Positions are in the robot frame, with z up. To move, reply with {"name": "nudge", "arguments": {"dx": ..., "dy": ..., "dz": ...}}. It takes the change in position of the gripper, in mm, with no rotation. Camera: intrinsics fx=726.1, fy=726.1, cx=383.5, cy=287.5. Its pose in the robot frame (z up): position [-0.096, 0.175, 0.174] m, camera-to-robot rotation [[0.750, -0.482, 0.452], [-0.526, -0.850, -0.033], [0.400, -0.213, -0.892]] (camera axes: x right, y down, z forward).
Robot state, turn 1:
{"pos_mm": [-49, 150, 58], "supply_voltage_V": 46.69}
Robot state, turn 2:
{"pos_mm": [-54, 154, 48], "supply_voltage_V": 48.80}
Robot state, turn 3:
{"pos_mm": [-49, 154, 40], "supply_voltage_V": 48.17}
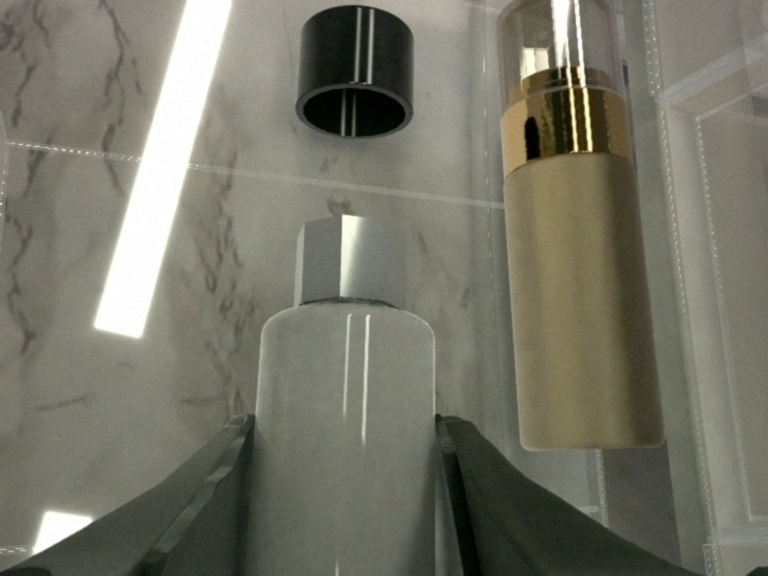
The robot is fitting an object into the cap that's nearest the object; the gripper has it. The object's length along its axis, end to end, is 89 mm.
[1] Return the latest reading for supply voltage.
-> 48.17 V
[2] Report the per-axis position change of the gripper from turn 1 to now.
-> [0, 4, -18]
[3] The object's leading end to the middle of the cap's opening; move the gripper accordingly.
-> {"name": "nudge", "arguments": {"dx": 24, "dy": 25, "dz": -12}}
